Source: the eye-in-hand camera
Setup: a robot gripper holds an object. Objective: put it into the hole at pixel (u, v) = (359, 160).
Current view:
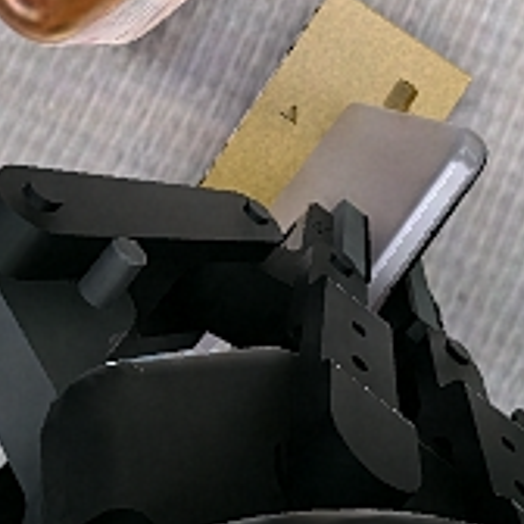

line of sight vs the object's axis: 8.9°
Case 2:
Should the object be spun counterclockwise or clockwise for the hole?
Counterclockwise
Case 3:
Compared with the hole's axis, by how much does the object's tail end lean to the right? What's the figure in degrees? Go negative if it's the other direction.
1.4
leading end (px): (300, 182)
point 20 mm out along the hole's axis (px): (366, 167)
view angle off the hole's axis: 11.4°
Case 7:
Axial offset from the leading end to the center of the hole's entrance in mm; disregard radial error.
Hard to tell from nearly end-on: probably 3 to 40 mm. A look from the side would settle it.
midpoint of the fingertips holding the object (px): (353, 272)
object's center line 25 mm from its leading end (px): (306, 191)
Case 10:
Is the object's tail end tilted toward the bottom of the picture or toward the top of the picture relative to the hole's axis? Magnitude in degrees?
up, 2.5°
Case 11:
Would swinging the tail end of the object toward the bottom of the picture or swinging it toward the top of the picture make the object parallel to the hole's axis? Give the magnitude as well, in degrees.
down, 2.5°
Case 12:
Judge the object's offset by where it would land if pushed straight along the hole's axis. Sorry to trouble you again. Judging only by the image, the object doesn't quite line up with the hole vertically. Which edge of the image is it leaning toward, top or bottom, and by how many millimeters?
Bottom, 4.3 mm
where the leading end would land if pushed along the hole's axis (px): (296, 170)
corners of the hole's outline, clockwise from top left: (400, 76), (420, 90), (318, 244), (298, 231)
